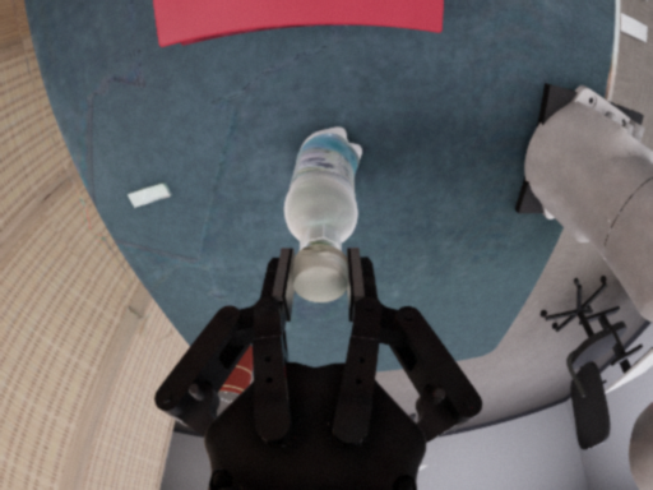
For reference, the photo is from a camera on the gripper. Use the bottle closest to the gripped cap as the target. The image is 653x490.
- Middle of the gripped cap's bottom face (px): (320, 264)
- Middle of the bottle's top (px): (321, 253)
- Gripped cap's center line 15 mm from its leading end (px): (319, 283)
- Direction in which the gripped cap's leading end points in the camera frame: [0.02, -0.66, 0.75]
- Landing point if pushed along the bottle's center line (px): (321, 250)
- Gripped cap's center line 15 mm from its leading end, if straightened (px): (320, 283)
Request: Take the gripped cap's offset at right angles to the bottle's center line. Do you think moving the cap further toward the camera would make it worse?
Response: Yes
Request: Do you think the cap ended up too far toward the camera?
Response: Yes
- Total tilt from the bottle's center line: 1°
